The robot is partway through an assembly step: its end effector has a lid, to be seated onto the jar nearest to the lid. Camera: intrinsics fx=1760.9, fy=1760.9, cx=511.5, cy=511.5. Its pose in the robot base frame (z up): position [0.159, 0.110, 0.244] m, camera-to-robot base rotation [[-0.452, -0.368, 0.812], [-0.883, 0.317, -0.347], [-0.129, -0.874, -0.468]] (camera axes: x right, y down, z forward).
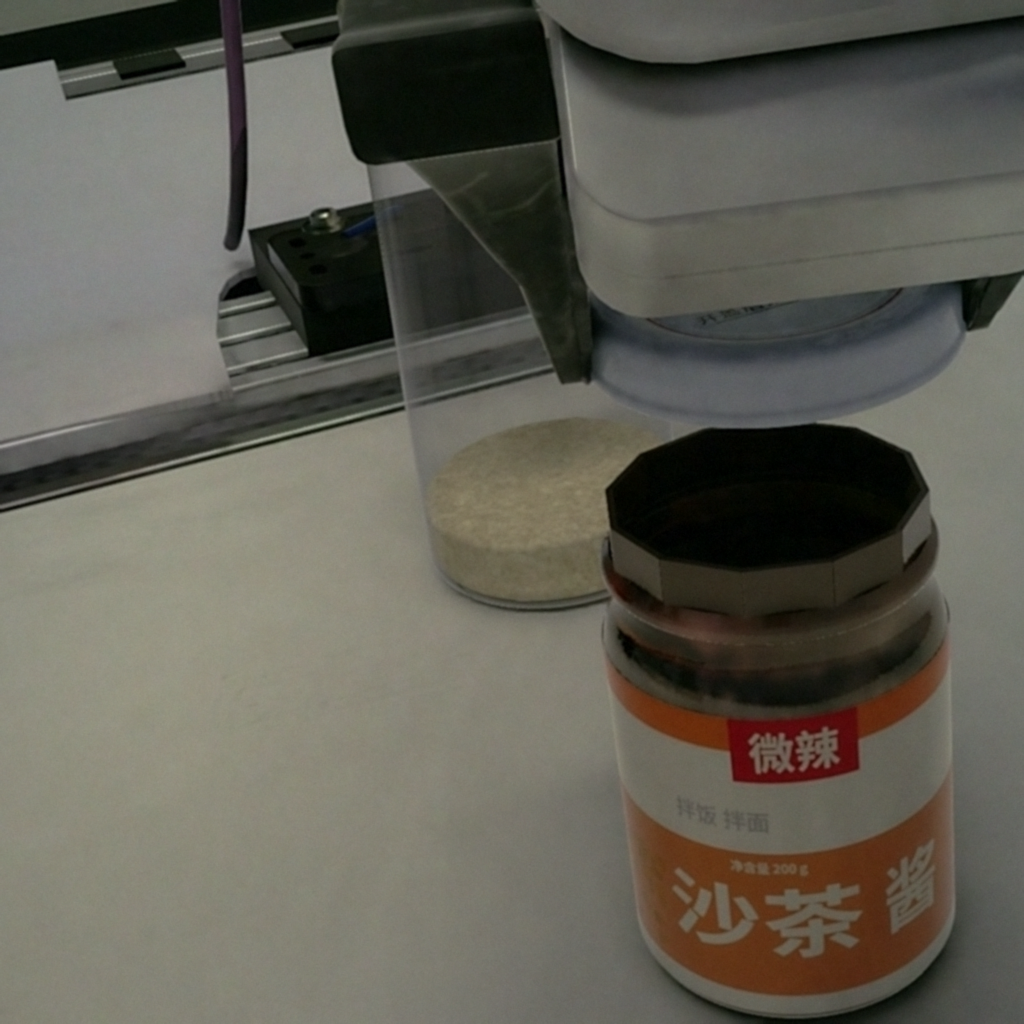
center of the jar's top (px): x=763, y=489
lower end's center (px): x=772, y=341
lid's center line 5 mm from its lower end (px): x=770, y=314
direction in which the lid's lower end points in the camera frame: [0.14, 0.86, 0.49]
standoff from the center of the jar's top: 26.2 mm
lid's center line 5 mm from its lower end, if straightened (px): x=770, y=313
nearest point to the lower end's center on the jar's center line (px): x=753, y=349
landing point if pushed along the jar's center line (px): x=781, y=480
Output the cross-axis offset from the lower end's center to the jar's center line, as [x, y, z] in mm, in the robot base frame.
[-0.7, 4.2, 0.0]
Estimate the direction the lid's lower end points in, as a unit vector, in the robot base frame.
[0.02, -0.02, -1.00]
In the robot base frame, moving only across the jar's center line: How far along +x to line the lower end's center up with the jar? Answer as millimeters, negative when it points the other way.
-0.7
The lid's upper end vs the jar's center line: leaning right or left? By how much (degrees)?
1° left
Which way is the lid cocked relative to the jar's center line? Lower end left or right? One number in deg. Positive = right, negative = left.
+1
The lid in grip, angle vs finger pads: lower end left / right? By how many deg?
0°
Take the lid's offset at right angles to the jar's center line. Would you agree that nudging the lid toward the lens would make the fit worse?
No
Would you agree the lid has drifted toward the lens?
No
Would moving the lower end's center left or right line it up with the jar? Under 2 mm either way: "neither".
left
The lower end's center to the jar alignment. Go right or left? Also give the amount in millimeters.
3.2 mm left
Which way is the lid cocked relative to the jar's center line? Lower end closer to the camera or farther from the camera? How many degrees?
1° farther
